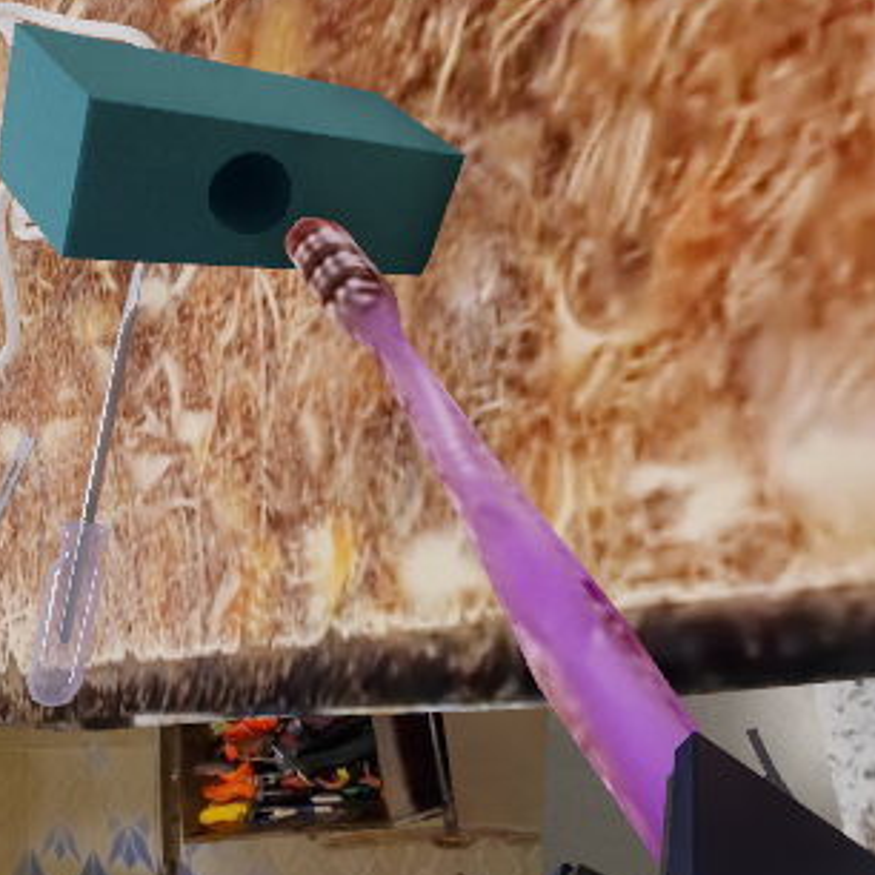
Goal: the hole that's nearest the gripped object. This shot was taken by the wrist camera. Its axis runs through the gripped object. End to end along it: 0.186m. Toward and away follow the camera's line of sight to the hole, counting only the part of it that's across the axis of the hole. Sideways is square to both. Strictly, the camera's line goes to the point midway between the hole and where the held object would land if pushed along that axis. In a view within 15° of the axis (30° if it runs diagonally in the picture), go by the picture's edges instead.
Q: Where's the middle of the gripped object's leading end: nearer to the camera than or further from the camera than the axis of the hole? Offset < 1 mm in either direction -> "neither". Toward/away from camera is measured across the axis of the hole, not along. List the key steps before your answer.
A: Leading end at (309, 231), hole at (251, 195)
Gap along the axis ≈ 16.5 mm
Pushed straight in, it lands at (270, 195)
Its miss has a component of 14.8 px further from the camera
Scale that way ≈ 4.07 px/mm
Offset = 14.8 / 4.07 = 3.6 mm
Answer: Further
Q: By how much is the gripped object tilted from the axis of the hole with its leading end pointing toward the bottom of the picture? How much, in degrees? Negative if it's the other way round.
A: -9
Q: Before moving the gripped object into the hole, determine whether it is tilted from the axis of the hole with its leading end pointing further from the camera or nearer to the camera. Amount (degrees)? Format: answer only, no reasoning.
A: Further, 3 degrees
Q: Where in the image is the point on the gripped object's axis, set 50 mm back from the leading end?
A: (413, 387)
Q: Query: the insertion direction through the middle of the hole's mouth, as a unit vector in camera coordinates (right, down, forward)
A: [-0.59, -0.57, 0.57]
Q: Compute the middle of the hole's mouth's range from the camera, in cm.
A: 22.8 cm
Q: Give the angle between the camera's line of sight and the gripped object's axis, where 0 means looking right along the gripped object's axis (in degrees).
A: 38 degrees
